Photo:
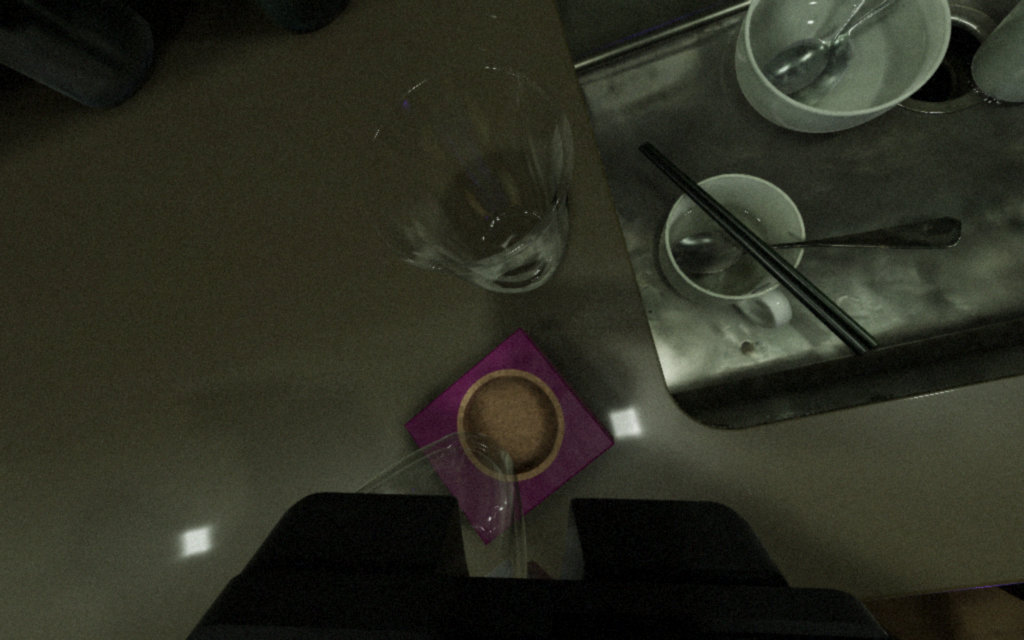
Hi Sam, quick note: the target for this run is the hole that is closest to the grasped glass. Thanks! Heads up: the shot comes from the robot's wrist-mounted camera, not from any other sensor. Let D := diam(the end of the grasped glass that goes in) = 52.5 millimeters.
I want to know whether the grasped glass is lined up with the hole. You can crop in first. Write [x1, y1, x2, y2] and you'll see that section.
[350, 260, 670, 580]
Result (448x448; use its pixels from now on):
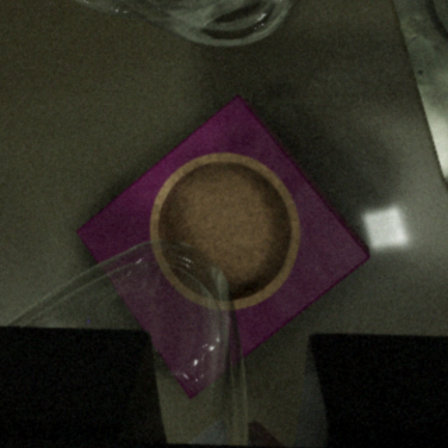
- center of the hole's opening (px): (222, 230)
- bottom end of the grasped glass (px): (169, 297)
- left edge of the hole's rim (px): (158, 228)
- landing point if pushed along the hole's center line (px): (194, 278)

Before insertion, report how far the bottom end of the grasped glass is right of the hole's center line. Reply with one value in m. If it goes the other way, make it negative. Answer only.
-0.012

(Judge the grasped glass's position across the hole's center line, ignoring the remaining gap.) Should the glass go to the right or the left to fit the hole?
It should go to the right.

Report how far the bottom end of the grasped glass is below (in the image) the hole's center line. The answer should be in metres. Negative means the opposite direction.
0.020

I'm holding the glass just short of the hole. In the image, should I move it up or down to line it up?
up

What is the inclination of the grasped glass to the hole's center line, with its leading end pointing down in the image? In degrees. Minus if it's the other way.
-18

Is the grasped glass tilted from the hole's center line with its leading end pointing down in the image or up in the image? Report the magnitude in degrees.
18 degrees up
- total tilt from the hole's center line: 18 degrees
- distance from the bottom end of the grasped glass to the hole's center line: 0.023 m
